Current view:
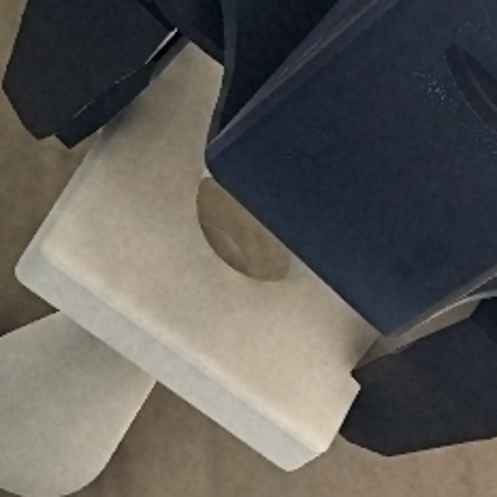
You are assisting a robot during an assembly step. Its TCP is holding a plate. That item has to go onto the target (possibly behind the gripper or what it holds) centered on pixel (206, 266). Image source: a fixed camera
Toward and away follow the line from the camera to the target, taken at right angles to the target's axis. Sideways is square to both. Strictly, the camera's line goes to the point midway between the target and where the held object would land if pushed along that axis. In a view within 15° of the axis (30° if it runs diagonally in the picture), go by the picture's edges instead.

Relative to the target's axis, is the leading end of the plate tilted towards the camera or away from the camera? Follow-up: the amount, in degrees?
Towards, 0.7°

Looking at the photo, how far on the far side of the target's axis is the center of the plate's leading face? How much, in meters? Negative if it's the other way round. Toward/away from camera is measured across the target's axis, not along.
+0.0043

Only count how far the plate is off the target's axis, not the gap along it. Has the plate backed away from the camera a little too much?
Yes

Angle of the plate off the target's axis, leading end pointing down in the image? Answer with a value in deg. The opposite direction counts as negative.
-1.5

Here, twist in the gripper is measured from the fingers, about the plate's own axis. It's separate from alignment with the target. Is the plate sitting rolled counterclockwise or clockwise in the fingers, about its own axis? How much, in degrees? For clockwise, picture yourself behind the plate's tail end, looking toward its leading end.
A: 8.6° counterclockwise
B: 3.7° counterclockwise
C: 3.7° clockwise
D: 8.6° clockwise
A
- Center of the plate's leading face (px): [229, 244]
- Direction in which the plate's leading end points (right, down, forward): [-0.56, 0.34, 0.76]
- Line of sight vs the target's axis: 32.3°
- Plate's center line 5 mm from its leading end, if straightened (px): [245, 230]
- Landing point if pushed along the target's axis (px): [226, 246]
